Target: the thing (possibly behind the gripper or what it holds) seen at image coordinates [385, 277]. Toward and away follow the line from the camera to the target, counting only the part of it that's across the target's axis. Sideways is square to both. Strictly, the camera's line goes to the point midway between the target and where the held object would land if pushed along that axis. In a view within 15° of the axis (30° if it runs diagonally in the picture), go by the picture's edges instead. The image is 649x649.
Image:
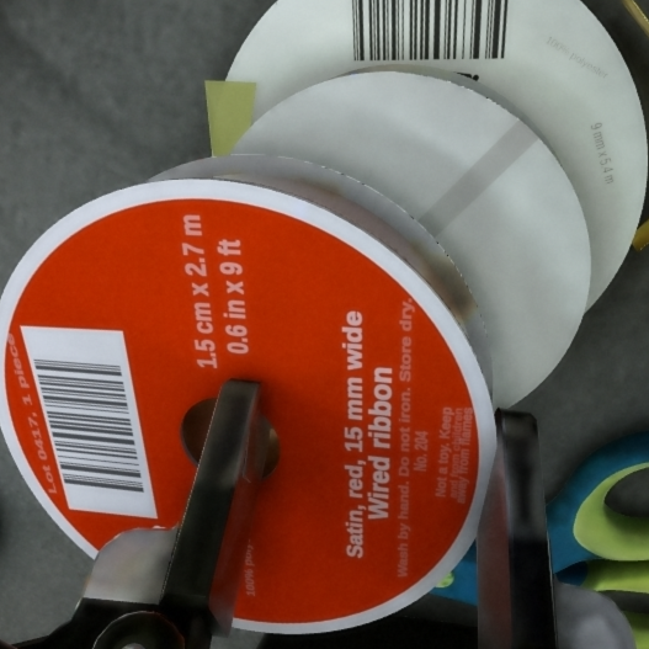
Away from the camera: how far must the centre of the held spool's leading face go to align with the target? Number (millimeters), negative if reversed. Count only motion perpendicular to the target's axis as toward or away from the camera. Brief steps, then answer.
Leading end at (269, 377), target at (385, 277)
Gap along the axis ≈ 5.7 mm
Pushed straight on, it lands at (277, 364)
Its miss has a component of 126.7 px farther from the camera
Scale that way ≈ 3.84 px/mm
Offset = 126.7 / 3.84 = 33.0 mm
=> -33.0
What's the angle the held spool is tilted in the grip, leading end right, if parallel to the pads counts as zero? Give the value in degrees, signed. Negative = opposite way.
6
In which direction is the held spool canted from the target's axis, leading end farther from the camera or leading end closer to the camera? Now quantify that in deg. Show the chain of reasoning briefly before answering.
Leading end at (269, 377)
10 mm back along its center line: (255, 400)
If it were straight, that would be at (254, 402)
The difference has a component of 1.8 px closer to the camera
At about 3.66 px/mm, that's 1.8 / 3.66 = 0.5 mm
Its back end leans asin(0.5 / 10) = 3° that way, so its leading end points farther from the camera
=> 3 deg farther
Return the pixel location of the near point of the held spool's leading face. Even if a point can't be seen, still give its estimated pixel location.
(365, 183)
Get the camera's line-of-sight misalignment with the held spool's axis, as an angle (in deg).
35
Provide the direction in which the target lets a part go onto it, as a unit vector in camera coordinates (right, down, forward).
[0.19, -0.43, 0.88]
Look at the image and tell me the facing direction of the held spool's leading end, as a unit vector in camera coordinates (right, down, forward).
[0.18, -0.39, 0.91]
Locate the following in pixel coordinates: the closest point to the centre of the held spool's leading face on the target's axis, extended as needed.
(381, 288)
